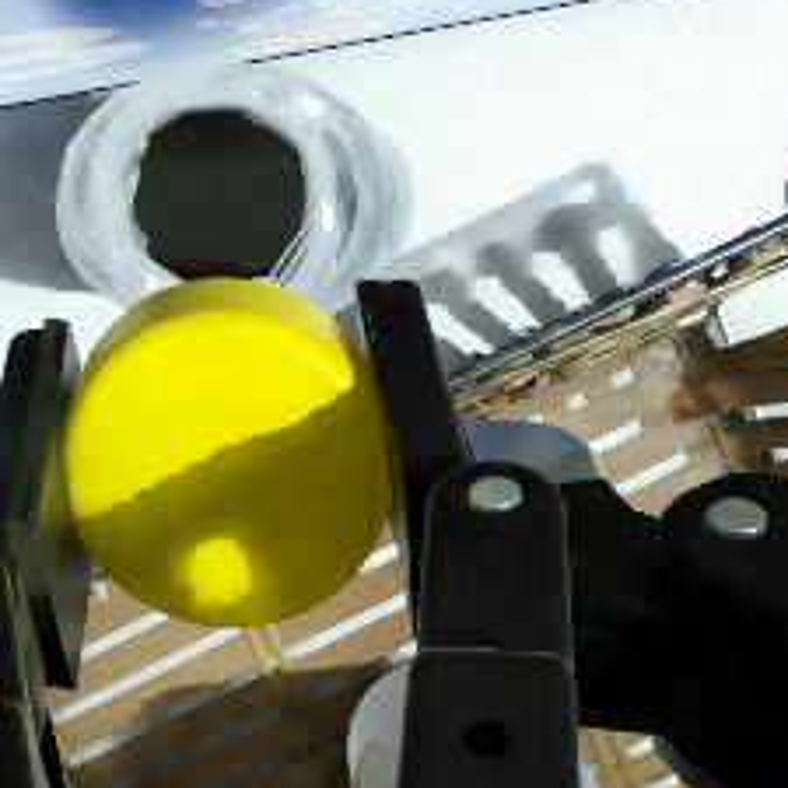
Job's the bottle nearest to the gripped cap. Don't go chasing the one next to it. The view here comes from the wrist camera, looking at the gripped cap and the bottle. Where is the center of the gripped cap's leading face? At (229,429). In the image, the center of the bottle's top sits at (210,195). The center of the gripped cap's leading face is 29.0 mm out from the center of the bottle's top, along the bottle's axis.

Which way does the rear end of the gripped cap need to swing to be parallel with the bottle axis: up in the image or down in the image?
up
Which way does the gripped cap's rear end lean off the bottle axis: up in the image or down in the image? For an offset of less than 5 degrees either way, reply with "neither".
down
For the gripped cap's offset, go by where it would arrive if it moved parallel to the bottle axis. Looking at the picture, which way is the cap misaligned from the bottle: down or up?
Down
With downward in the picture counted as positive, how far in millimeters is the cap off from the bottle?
+26.2 mm
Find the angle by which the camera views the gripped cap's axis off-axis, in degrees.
18 degrees
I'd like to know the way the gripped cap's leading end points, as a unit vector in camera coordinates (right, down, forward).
[0.03, -0.23, 0.97]
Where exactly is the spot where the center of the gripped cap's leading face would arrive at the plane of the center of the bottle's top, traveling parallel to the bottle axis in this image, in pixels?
(237,391)
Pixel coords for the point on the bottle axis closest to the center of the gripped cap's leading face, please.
(197,198)
